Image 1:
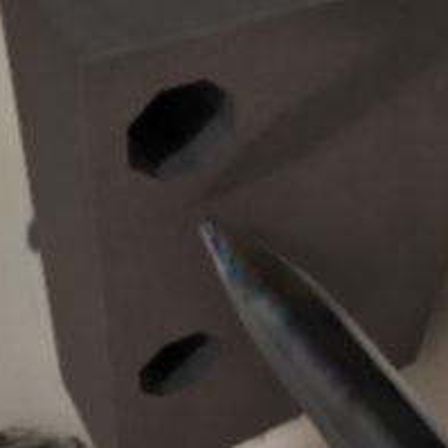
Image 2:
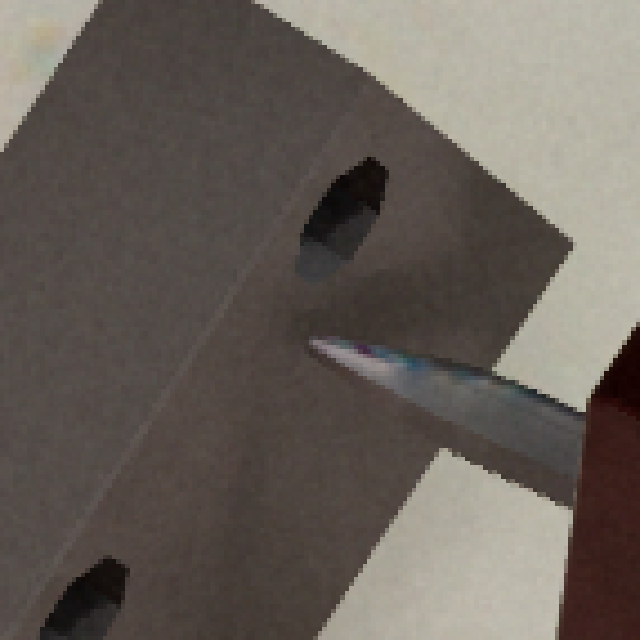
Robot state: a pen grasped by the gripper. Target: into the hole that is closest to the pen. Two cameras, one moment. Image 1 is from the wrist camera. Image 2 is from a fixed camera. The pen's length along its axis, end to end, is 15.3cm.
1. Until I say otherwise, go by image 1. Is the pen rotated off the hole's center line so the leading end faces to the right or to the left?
Left
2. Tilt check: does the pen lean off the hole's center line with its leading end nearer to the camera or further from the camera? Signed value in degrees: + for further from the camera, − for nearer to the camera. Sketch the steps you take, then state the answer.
If it were straight, the pen would be seen about 52° from end-on
It's seen about 45° from end-on
Its rear end leans 52 - 45 = 7° nearer to the camera, so its leading end points further from the camera
Final answer: 7
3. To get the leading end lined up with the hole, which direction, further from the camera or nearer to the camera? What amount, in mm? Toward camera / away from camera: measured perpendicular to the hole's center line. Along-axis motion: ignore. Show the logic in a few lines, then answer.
Image 1: leading end at [205, 218], hole at [182, 132]
Image 2: leading end at [309, 342], hole at [341, 221]
Let g be the gap along the axis, d the offset away from image 1's camera, and s the offset to the right in image 1
s ≈ -3.1 mm
In image 1 it looks 8.1 mm out along the axis: 0.73 g + 0.69 d + 0.02 s = 8.1
In image 2 it looks 9.4 mm across the axis (down is positive): 0.91 d - 0.41 s = 9.4
Solving: g = 2.7 mm, d = 8.9 mm
Final answer: Nearer, 8.9 mm
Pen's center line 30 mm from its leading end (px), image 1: [383, 426]
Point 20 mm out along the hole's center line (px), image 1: [292, 279]
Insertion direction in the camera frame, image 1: [-0.51, -0.66, 0.56]
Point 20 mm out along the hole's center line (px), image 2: [541, 348]
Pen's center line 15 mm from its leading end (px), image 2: [472, 414]
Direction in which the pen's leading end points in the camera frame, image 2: [-0.82, -0.39, 0.42]
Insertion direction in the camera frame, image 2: [-0.74, -0.52, 0.42]
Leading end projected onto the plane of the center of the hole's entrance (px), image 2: [281, 324]
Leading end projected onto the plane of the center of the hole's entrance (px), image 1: [192, 200]
